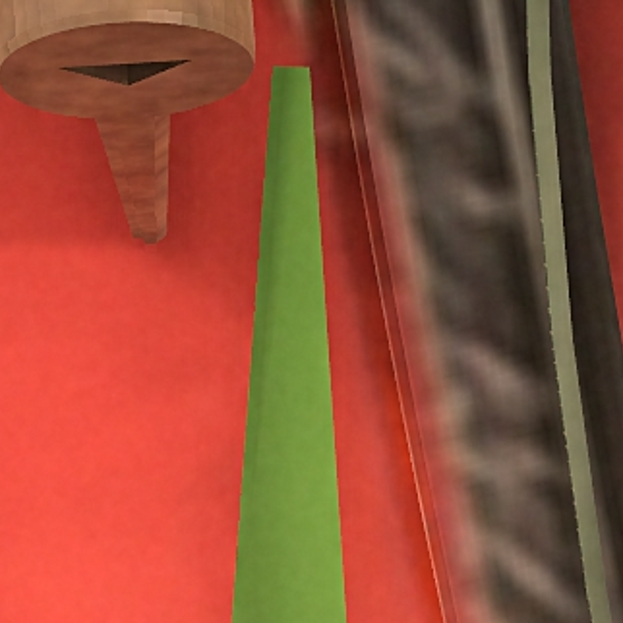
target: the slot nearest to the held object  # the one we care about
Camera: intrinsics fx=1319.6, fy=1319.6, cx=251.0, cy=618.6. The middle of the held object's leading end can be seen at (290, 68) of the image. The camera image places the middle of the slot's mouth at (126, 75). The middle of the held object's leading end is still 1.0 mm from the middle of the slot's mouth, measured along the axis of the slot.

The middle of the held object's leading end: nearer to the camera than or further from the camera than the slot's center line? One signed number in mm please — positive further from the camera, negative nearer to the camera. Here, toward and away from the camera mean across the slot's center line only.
-2

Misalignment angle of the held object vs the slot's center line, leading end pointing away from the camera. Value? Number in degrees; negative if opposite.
0

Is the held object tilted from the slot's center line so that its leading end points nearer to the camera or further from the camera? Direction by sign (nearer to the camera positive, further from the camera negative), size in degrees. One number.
0
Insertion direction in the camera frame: [-0.08, -1.00, -0.04]
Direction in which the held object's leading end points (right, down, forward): [0.00, -1.00, -0.05]
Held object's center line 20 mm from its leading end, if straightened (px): (316, 419)
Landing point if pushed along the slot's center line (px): (289, 50)
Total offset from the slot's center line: 10 mm
